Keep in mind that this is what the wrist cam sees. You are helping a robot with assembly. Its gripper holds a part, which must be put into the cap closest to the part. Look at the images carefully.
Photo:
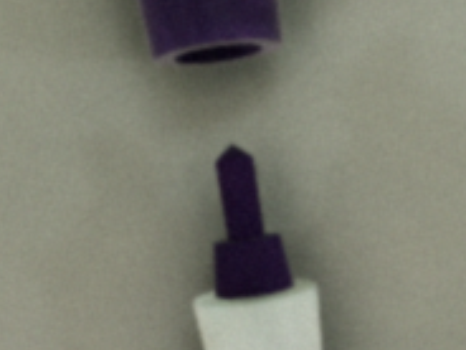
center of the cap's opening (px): [218, 54]
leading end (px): [231, 142]
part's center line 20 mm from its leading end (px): [256, 297]
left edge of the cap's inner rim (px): [173, 60]
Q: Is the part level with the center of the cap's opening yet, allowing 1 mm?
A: no
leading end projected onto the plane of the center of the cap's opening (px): [215, 51]
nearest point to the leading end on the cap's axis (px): [233, 143]
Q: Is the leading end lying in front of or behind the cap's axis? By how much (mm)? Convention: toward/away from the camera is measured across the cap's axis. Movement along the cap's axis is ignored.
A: in front, 2 mm
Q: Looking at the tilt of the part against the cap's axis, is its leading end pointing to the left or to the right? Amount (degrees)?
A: right, 1°
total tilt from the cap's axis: 2°
